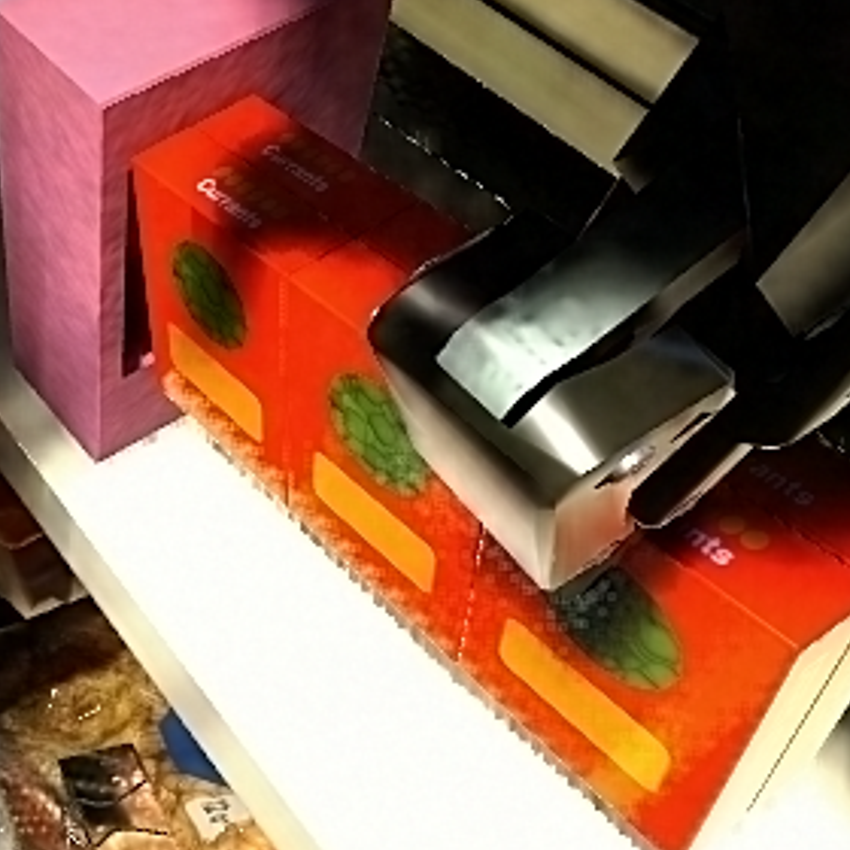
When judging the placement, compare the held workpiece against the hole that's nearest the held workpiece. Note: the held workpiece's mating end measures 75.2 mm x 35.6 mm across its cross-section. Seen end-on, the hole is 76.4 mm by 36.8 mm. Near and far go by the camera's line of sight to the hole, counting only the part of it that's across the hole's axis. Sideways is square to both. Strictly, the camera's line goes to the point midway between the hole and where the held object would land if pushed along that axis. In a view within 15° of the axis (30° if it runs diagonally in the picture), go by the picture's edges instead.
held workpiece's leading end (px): [200, 249]
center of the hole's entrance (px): [183, 255]
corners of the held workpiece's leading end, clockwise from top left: [129, 156], [254, 92], [259, 324], [155, 385]
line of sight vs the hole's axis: 58°
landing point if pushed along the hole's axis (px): [188, 237]
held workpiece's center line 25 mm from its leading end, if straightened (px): [264, 310]
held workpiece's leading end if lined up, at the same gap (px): [195, 267]

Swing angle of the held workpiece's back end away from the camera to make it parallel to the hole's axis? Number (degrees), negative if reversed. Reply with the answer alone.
7

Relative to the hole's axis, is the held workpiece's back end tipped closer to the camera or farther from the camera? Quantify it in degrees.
7° closer

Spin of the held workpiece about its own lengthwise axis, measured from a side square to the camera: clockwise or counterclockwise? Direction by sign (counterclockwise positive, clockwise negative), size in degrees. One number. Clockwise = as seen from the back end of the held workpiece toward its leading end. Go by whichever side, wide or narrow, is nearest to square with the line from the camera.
-34

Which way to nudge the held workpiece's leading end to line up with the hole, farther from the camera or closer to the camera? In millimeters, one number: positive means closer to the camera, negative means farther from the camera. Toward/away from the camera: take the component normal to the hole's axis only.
-4.3

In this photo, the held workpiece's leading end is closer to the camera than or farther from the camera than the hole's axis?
closer

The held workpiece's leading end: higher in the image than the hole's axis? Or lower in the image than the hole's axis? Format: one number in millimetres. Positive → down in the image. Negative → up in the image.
-4.2

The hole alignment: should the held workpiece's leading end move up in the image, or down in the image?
down

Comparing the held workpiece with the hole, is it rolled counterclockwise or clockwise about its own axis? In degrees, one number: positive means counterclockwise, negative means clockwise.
2

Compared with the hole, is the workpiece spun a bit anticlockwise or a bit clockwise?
anticlockwise

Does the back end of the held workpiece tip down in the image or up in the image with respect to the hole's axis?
up

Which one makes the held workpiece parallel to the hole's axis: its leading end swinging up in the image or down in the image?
up
